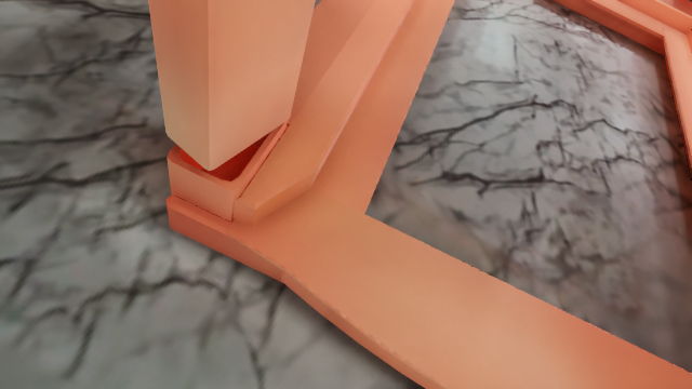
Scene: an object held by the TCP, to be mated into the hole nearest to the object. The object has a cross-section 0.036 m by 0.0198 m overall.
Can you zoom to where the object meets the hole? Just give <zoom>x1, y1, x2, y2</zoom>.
<zoom>100, 0, 340, 240</zoom>
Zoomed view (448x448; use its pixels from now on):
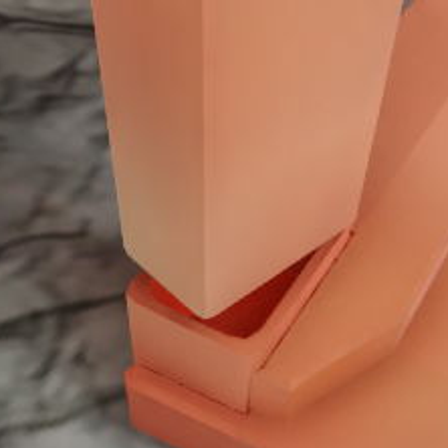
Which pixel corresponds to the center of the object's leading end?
(247, 232)
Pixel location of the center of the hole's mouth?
(250, 248)
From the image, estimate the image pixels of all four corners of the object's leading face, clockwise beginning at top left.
(119, 247), (282, 156), (359, 219), (204, 322)
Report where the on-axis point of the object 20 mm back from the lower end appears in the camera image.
(252, 142)
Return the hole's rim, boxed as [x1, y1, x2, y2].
[136, 163, 346, 347]
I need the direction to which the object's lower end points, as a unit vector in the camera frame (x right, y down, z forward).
[-0.26, 0.54, 0.80]
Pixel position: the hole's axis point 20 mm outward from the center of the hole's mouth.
(256, 164)
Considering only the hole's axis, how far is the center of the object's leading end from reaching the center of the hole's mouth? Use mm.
4.0 mm
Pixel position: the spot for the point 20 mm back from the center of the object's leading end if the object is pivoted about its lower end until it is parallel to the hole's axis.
(253, 143)
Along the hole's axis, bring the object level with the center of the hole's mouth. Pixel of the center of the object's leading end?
(245, 247)
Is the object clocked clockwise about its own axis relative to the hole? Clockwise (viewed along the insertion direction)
yes
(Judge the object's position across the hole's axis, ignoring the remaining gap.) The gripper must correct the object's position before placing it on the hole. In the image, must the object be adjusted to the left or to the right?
To the right
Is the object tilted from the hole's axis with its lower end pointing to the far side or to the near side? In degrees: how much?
1 deg to the near side
